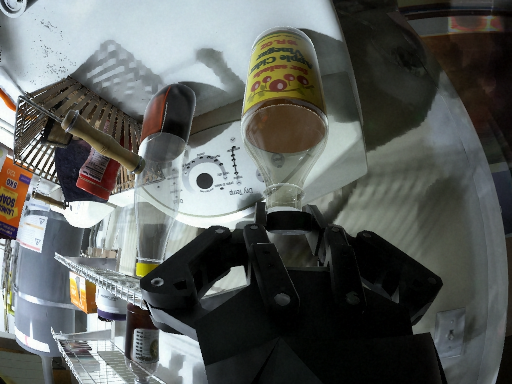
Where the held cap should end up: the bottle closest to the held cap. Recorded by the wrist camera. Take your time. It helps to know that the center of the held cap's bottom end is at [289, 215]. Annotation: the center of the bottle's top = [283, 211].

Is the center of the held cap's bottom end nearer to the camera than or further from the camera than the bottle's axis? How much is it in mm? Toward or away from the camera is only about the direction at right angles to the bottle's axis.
Unclear from this view: probably between 6.0 mm nearer and 4.0 mm further. A closer look or another angle would help.

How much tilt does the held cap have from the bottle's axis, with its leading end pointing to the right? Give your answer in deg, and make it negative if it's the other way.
0

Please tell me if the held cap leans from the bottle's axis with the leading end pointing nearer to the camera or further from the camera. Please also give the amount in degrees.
nearer, 4°

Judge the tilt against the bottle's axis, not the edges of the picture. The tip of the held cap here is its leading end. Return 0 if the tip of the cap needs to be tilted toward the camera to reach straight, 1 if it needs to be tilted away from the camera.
1
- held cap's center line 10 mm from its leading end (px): [289, 229]
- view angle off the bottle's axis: 74°
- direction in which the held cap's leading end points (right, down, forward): [0.05, -0.95, 0.29]
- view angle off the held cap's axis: 79°
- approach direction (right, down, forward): [0.06, -0.93, 0.36]
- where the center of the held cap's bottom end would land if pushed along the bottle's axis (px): [289, 213]
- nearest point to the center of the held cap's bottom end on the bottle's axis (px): [283, 214]
